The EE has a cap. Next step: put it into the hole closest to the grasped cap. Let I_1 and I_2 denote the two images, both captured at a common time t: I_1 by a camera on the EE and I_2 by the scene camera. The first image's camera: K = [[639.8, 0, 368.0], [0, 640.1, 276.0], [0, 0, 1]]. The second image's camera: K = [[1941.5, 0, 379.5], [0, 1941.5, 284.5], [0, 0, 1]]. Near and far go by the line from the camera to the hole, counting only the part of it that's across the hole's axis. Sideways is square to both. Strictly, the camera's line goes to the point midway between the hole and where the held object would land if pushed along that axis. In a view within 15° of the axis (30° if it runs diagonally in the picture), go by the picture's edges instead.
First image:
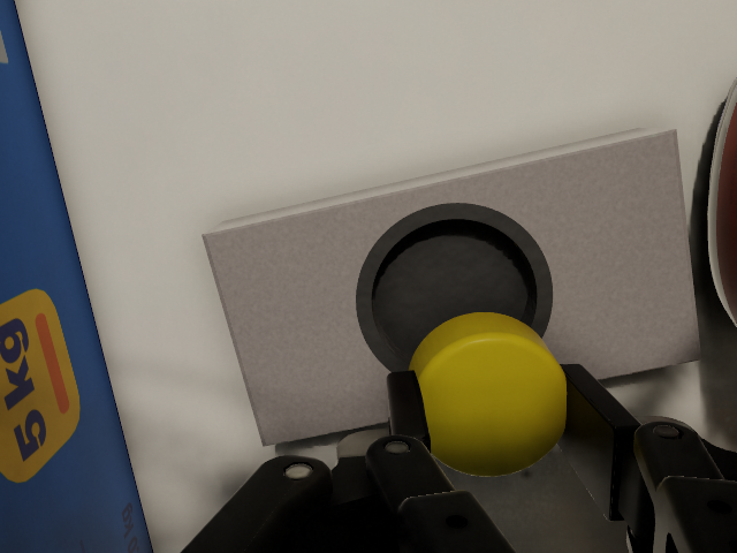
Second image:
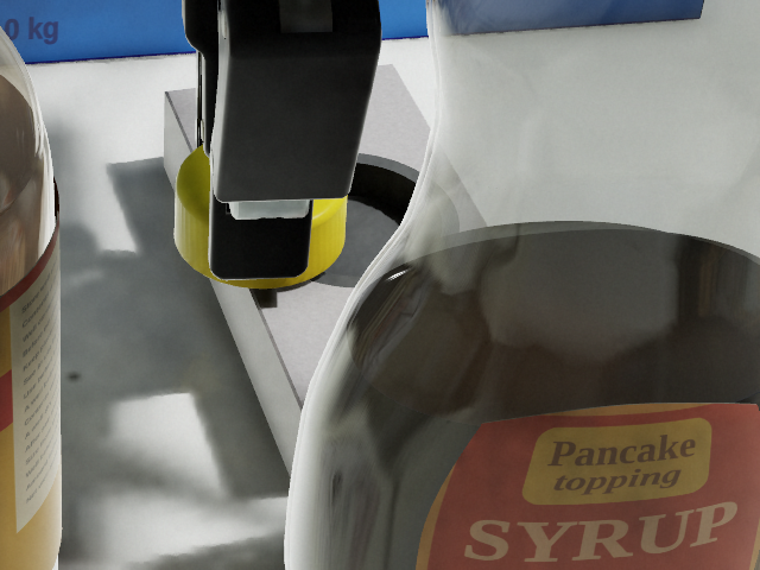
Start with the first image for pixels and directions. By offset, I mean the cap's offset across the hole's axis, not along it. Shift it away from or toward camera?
Toward
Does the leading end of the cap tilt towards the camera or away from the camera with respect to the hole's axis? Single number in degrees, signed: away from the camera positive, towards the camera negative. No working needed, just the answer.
-1
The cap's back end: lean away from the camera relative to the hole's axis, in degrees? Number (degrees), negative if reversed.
+1
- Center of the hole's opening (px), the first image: [454, 301]
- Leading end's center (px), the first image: [480, 381]
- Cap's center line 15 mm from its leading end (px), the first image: [489, 407]
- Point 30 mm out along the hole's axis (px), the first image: [469, 338]
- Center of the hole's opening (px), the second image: [351, 217]
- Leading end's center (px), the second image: [259, 234]
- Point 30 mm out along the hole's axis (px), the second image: [360, 114]
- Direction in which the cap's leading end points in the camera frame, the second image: [-0.05, 0.76, 0.64]
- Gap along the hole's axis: 1.0 mm
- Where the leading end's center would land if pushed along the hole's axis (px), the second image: [259, 238]
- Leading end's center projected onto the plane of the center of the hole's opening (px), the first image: [480, 379]
